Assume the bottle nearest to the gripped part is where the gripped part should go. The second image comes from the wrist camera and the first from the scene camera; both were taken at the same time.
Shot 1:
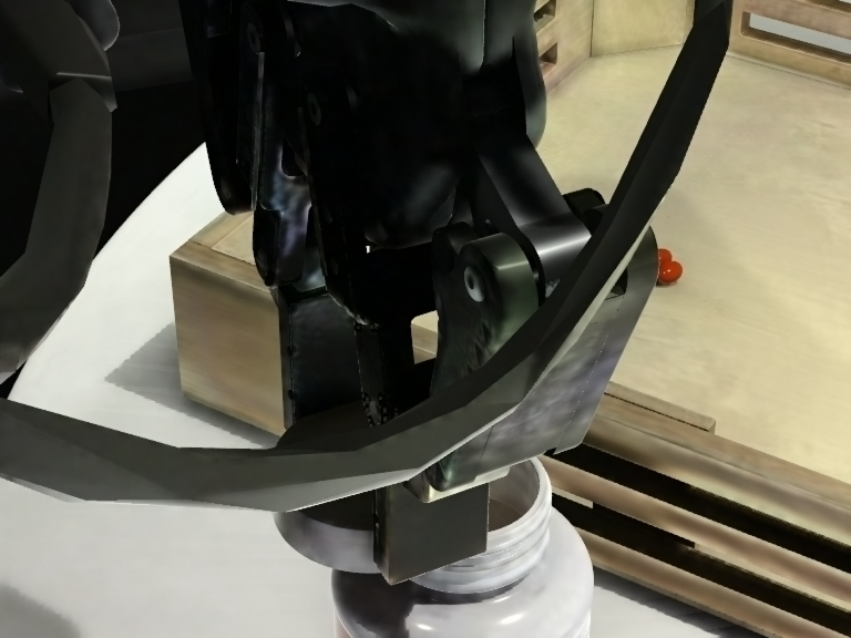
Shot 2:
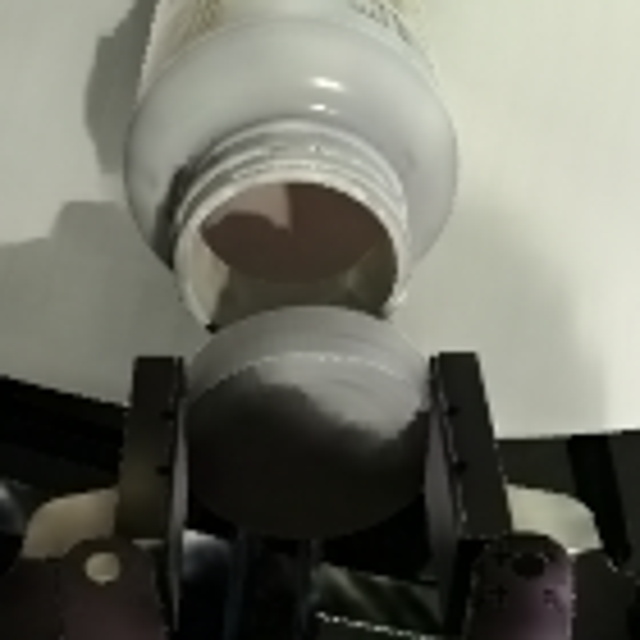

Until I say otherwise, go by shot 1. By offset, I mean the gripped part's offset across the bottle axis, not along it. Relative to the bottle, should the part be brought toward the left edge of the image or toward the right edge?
It should be brought toward the right edge.
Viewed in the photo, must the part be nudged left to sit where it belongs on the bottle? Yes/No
No
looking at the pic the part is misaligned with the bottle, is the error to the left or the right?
to the left
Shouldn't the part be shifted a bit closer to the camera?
No
